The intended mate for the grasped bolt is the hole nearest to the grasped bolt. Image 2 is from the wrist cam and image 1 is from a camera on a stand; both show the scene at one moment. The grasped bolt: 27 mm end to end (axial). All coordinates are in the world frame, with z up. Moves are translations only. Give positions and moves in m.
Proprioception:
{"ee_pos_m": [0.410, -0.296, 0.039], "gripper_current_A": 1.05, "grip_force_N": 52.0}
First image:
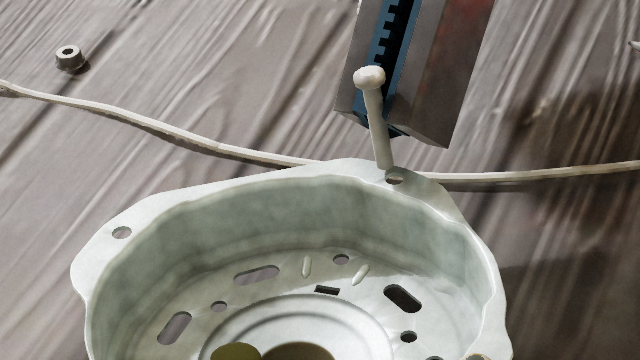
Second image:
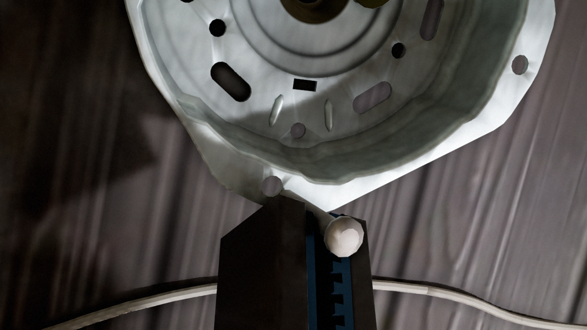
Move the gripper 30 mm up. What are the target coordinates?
[0.410, -0.296, 0.069]
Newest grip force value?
52.0 N
